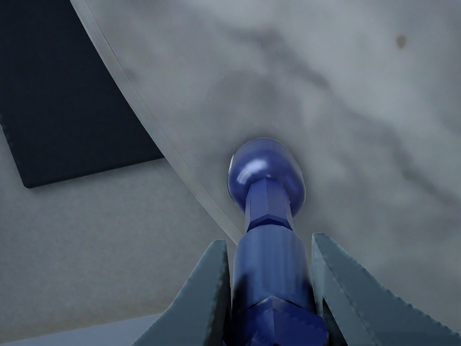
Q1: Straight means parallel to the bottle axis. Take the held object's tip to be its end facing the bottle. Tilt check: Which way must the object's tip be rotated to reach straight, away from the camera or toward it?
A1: The tip must be rotated 3° toward the camera.
